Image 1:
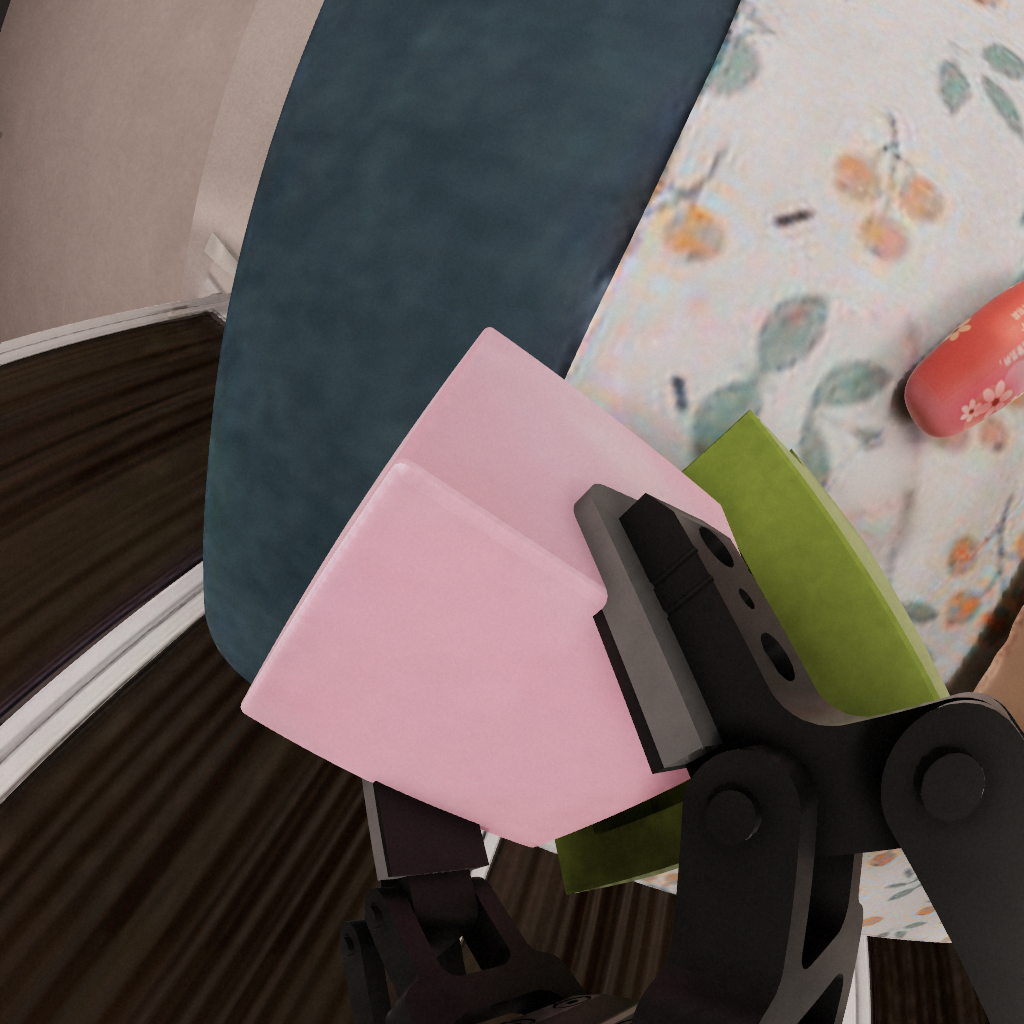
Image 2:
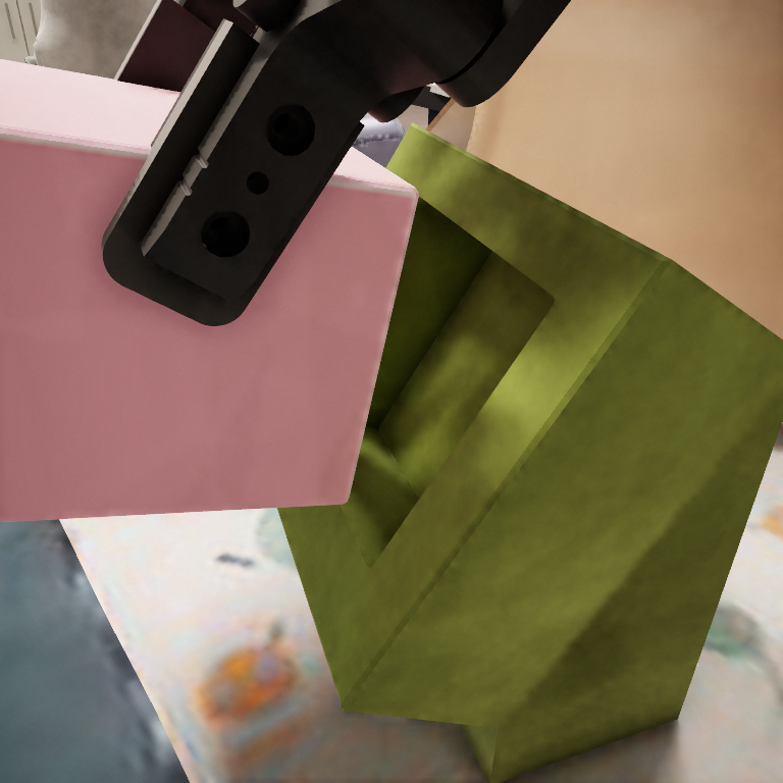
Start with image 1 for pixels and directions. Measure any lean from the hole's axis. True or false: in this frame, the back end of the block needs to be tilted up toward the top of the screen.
False

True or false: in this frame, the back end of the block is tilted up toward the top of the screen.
True

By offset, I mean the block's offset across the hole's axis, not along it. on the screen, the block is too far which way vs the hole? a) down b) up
a

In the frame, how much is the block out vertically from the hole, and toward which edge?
0.7 mm, toward the bottom edge

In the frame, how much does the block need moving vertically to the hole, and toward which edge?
0.7 mm, toward the top edge

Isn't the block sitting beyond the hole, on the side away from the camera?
No

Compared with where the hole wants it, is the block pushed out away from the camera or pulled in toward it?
Pulled in

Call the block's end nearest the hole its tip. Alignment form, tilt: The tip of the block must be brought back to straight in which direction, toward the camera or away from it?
The tip must be brought back 15° away from the camera.

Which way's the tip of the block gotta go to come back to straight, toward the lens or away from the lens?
Away
